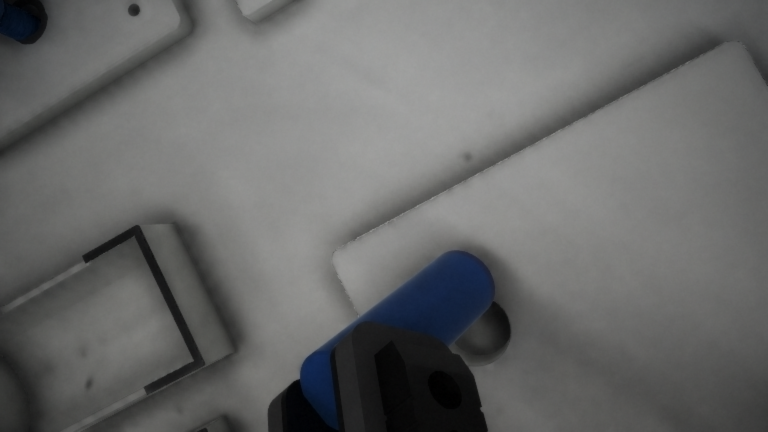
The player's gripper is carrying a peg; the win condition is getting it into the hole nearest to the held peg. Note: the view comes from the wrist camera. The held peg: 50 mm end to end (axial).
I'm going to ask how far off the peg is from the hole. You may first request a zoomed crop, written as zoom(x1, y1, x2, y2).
zoom(300, 132, 600, 432)
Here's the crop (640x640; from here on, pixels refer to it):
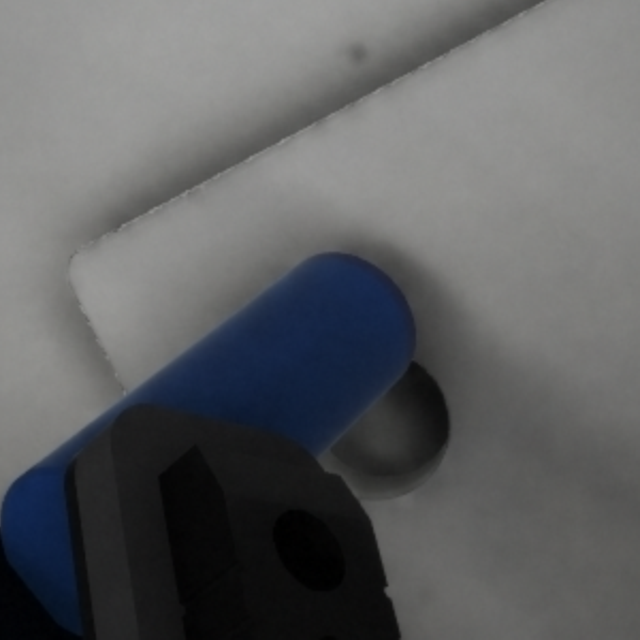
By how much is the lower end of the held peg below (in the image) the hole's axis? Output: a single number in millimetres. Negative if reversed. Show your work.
Leading end at [348, 321], hole at [371, 423]
Gap along the axis ≈ 7.1 mm
Pushed straight in, it lands at [355, 315]
Its miss has a component of 107.4 px toward the top of the picture
Scale that way ≈ 9.09 px/mm
Offset = 107.4 / 9.09 = 11.8 mm
Answer: -11.8
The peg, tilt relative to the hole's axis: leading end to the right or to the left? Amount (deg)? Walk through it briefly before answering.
Leading end at [348, 321]
20 mm back along its center line: [256, 400]
If it were straight, that would be at [324, 340]
The difference has a component of 71.4 px to the left
At about 10.46 px/mm, that's 71.4 / 10.46 = 6.8 mm
Its rear end leans asin(6.8 / 20) = 20° that way, so its leading end points to the right
Answer: 20° right
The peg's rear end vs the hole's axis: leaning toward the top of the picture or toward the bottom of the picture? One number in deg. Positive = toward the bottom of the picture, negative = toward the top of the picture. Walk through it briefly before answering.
Leading end at [348, 321]
20 mm back along its center line: [256, 400]
If it were straight, that would be at [324, 340]
The difference has a component of 64.7 px toward the bottom of the picture
At about 10.53 px/mm, that's 64.7 / 10.53 = 6.1 mm
Its rear end leans asin(6.1 / 20) = 18° that way, so its leading end points toward the top of the picture
Answer: 18
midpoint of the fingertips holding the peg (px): [133, 583]
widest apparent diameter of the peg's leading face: 153 px
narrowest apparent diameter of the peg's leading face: 123 px
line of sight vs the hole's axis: 10°
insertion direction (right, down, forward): [0.21, -0.01, 0.98]
